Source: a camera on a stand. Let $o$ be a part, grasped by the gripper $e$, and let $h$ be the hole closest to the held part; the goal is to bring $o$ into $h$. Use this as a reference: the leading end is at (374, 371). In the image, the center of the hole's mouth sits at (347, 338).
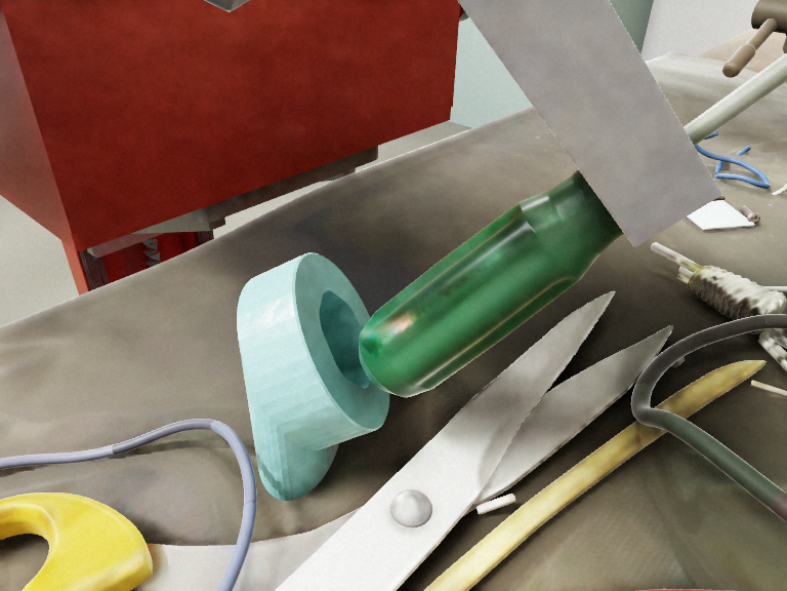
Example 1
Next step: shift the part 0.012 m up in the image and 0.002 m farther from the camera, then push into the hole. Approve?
No. Swing the part's back end 14.2 deg down in the image and 8.8 deg farther from the camera, pivoting on its leading end. Then make that move, and guide it straight in.
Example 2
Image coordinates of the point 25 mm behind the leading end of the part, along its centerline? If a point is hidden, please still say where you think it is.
(437, 324)
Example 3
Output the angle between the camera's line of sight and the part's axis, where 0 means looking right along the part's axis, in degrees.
61.3
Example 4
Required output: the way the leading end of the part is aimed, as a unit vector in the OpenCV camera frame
[-0.72, 0.58, 0.39]
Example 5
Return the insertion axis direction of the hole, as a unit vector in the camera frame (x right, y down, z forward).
[-0.89, 0.37, 0.28]
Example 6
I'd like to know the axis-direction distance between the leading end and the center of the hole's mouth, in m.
0.005
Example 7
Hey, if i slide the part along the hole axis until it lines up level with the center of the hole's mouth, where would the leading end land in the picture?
(359, 377)
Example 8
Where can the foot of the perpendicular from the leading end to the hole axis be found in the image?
(362, 332)
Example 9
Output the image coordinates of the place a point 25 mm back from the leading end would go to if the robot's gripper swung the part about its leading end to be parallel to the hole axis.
(451, 342)
